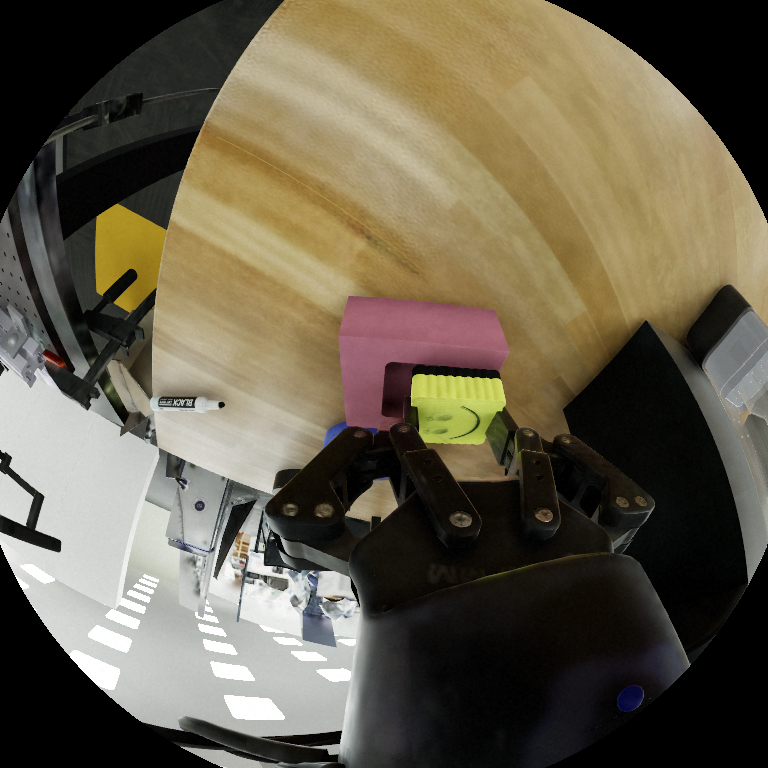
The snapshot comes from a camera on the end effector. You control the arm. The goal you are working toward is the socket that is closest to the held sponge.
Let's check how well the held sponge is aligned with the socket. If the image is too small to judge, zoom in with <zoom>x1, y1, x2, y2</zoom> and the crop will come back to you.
<zoom>310, 250, 580, 520</zoom>
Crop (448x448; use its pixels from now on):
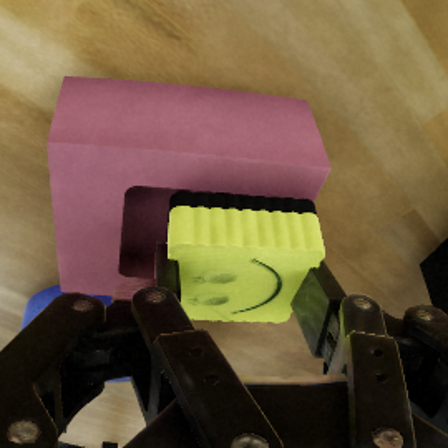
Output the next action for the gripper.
Turn the held sponge 4° clockwise, as seen from its rear end. Shift the held sponge 14.5 mm to the left. Then guide it straight in.
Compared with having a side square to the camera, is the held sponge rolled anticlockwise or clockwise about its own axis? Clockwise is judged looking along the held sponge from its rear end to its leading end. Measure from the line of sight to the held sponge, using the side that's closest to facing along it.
Clockwise
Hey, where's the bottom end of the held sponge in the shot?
(233, 239)
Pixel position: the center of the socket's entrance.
(195, 241)
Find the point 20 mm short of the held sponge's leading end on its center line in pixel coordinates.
(236, 285)
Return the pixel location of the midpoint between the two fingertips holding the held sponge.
(233, 267)
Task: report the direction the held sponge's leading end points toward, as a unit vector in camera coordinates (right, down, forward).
[0.08, -0.78, 0.62]
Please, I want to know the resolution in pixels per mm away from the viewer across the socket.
1.6
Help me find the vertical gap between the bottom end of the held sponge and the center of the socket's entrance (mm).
1.4 mm
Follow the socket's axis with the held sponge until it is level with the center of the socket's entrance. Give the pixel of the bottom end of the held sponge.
(233, 236)
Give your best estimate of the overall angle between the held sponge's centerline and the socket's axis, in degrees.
1°
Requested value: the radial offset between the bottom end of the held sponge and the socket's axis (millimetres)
14.6 mm
